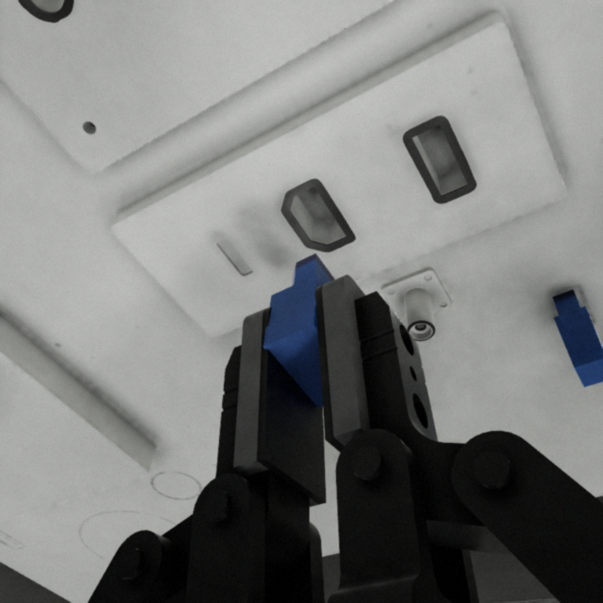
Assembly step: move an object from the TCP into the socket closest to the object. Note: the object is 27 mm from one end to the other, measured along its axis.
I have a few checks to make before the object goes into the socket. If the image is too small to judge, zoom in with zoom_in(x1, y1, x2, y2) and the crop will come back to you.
zoom_in(140, 130, 460, 450)
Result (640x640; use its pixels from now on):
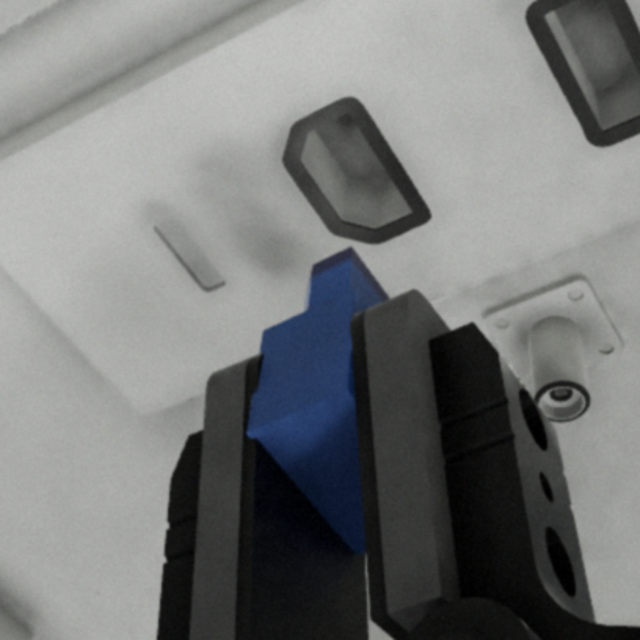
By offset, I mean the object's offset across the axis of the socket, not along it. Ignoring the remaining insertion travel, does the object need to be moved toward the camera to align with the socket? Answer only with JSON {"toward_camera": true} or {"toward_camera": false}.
{"toward_camera": false}
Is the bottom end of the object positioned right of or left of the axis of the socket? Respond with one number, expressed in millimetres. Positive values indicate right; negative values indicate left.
3
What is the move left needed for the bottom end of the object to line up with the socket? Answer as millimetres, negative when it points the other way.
3
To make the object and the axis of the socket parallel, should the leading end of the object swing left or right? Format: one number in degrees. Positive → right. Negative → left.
0
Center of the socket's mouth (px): (351, 178)
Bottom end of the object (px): (362, 312)
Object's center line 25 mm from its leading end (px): (353, 465)
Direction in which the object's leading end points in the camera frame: [0.06, -0.65, 0.76]
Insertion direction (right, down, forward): [0.07, -0.66, 0.75]
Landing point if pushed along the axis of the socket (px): (372, 164)
